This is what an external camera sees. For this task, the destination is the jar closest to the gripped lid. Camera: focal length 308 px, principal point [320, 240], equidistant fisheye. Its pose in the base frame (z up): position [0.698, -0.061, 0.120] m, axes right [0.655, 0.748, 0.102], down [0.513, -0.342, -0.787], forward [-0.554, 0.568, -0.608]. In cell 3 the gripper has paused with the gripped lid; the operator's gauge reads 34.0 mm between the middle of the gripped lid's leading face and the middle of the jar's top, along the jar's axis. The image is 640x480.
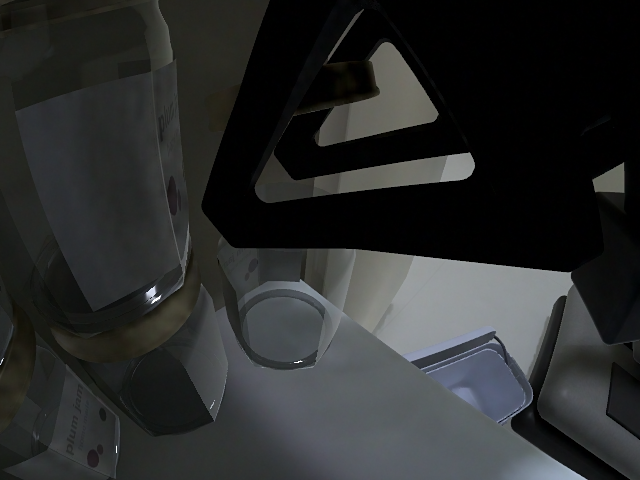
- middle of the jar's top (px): [288, 211]
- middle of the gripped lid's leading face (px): [293, 108]
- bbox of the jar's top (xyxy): [225, 182, 350, 251]
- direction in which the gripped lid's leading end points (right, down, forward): [0.19, 0.86, 0.48]
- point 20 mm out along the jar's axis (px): [292, 154]
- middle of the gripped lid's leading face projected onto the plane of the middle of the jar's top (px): [287, 210]
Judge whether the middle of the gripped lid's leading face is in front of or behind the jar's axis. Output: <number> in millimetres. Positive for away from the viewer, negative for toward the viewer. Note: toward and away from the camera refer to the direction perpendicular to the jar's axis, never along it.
0
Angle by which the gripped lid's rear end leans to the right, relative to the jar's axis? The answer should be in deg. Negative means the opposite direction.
-16.4
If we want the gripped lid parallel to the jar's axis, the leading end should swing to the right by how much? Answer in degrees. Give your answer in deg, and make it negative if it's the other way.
-16.4
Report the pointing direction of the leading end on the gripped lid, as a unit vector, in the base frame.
[0.30, 0.12, -0.95]
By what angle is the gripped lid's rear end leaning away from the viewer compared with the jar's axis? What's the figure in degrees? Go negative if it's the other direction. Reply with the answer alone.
+9.6
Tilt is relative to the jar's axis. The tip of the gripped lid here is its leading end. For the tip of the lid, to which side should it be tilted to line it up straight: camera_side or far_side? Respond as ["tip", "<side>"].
["tip", "far_side"]
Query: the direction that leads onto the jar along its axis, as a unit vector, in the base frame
[0.00, 0.00, -1.00]
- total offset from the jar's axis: 1 mm
